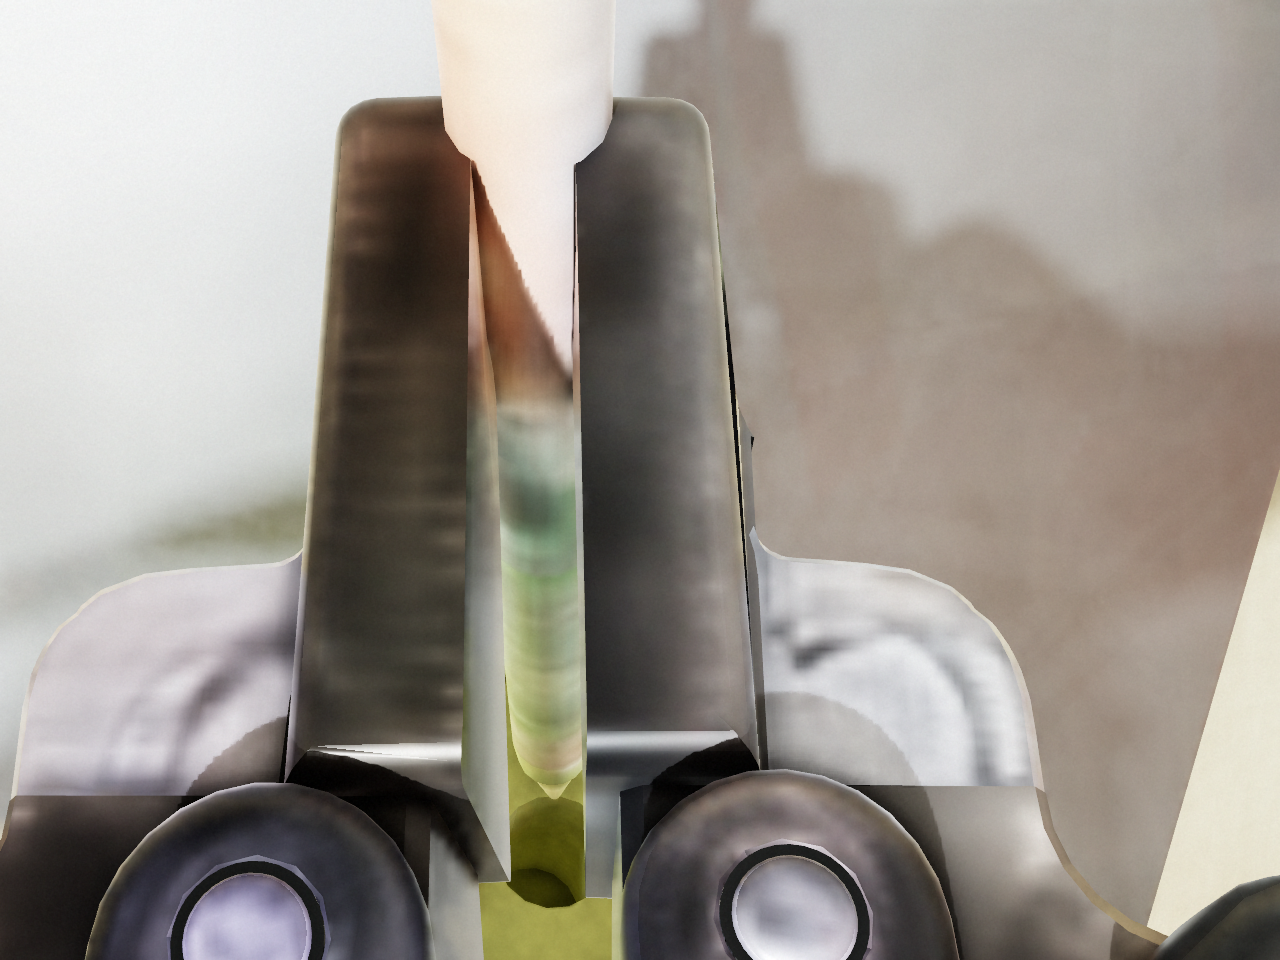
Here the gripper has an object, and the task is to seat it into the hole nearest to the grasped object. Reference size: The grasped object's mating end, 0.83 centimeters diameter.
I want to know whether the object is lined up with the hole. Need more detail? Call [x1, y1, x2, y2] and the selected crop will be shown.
[360, 620, 700, 960]
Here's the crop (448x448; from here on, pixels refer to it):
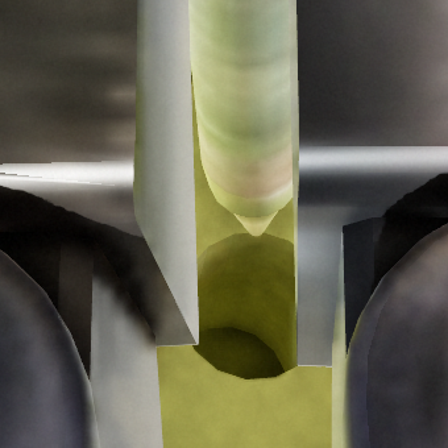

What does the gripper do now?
Tilt the object's rear end 6° right and 3° farther from the camera, pivoting on its leading end. Move the object 2.0 mm right and 3.7 mm closer to the camera. Then push it straight in.
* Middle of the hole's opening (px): (254, 304)
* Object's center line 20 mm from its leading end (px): (253, 149)
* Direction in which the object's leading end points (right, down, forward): [-0.04, 0.50, 0.86]
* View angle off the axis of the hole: 18°
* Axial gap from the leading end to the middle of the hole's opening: 8.6 mm
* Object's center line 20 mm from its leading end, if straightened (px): (282, 145)
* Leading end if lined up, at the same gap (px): (264, 274)
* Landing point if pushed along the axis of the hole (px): (246, 259)
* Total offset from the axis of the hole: 4.2 mm
